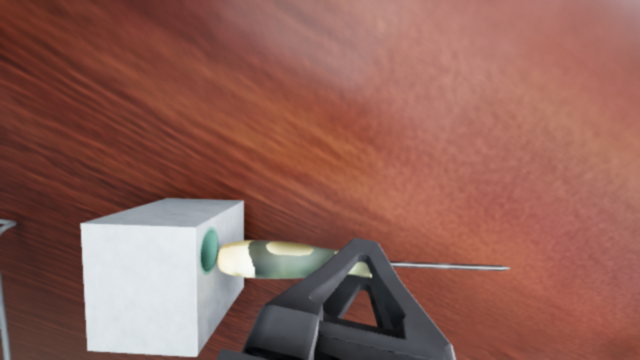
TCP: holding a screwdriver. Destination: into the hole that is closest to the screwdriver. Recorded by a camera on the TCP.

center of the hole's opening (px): [209, 250]
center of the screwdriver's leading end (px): [219, 257]
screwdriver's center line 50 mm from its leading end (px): [308, 260]
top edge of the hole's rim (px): [212, 229]
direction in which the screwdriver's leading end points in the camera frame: [-1.00, -0.02, 0.04]
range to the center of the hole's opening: 17.9 cm
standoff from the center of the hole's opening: 1 mm
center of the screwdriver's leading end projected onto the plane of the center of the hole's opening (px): [217, 257]

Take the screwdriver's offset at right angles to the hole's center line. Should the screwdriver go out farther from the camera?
No

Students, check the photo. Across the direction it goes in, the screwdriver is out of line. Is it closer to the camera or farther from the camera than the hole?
Farther

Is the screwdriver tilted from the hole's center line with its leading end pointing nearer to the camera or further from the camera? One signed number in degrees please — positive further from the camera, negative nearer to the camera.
-1

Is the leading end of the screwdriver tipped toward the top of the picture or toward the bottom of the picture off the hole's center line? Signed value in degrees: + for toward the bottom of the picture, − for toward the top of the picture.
0
